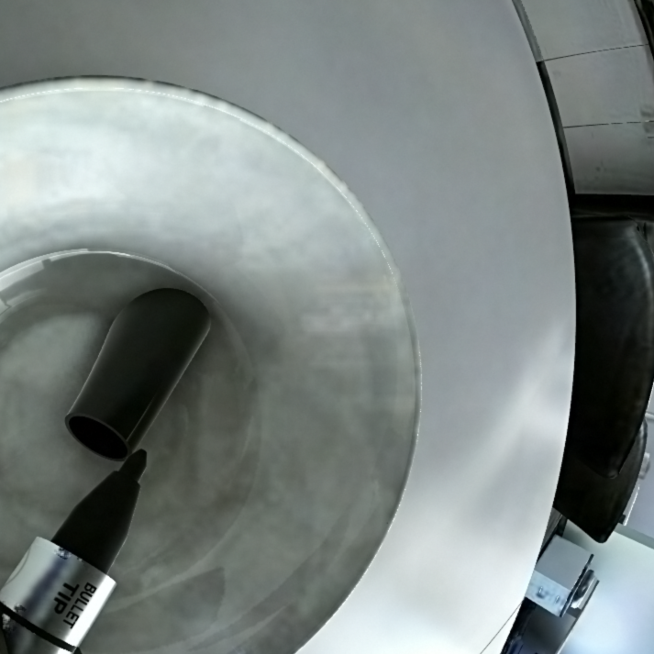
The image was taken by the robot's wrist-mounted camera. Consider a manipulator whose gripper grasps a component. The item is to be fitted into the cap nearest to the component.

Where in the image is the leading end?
x=143, y=450
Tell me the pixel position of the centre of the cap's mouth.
x=97, y=438
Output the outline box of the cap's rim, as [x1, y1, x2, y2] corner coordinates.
[69, 416, 127, 458]
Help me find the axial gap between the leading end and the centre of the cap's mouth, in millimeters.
1
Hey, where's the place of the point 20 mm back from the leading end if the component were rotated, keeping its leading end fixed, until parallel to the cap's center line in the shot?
x=90, y=542
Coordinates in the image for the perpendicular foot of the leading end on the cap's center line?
x=95, y=441
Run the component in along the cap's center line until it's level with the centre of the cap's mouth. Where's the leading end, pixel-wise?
x=146, y=446
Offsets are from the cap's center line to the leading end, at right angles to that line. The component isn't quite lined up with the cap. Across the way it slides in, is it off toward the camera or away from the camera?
toward
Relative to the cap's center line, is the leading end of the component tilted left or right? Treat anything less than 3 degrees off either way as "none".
none
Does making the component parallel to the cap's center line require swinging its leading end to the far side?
Yes
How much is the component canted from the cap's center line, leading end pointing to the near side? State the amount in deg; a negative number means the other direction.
3.7
